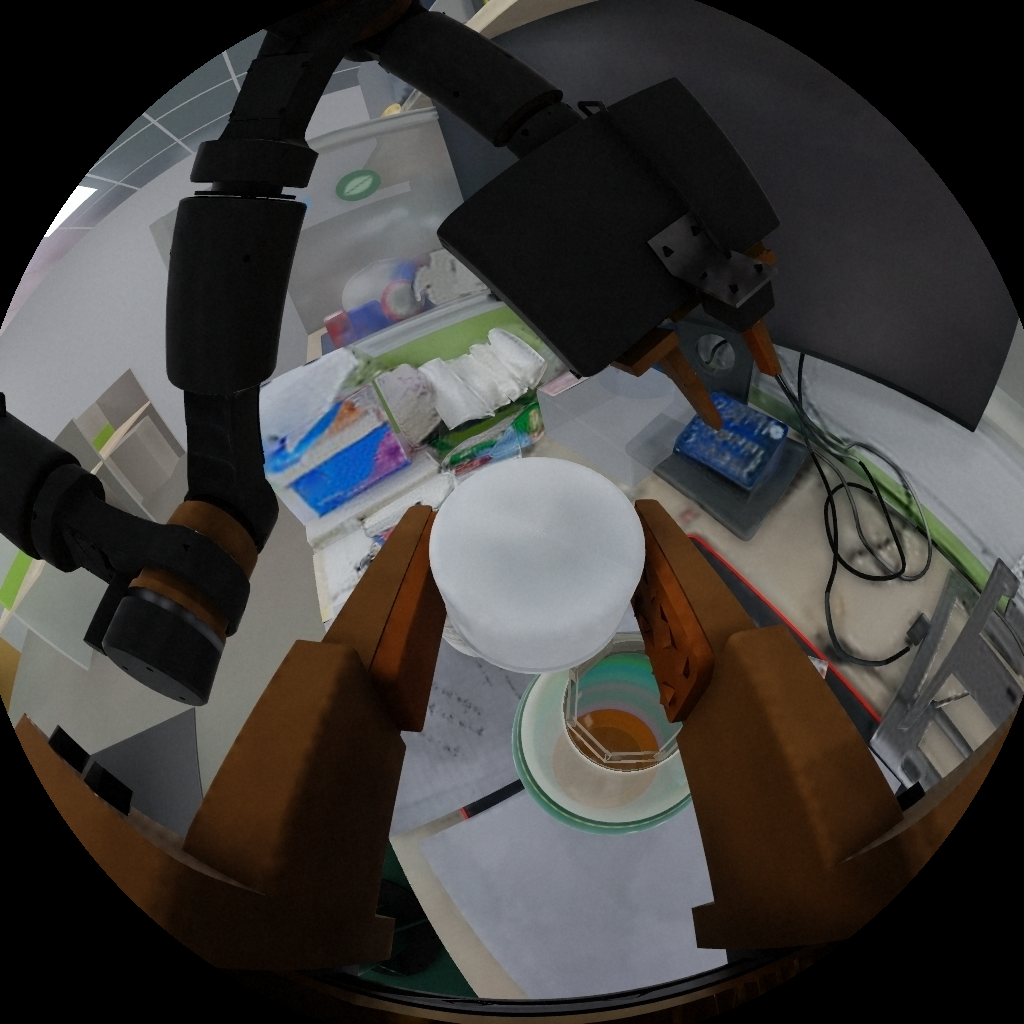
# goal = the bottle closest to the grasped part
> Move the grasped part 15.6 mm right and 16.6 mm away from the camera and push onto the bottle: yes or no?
No. That move goes the wrong way. Swing the grasped part's back end 9 degrees left and 4 degrees away from the camera, pivoting on its leading end. Move the grasped part 15.6 mm right and 16.6 mm towards the camera. Then push it straight on.

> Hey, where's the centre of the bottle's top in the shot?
[635, 692]

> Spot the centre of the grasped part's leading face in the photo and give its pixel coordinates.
[536, 585]

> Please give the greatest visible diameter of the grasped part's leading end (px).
182 px

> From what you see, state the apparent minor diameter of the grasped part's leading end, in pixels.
162 px

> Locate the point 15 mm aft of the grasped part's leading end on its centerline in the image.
[537, 534]

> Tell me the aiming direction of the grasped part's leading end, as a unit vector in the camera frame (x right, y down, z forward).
[0.05, 0.61, 0.79]

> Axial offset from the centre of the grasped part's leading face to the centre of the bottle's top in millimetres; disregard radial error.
Can't tell exactly when looking along the axis: about 9 to 20 mm. A look from the side would settle it.

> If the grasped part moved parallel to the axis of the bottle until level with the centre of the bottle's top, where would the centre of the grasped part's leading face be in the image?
[545, 615]
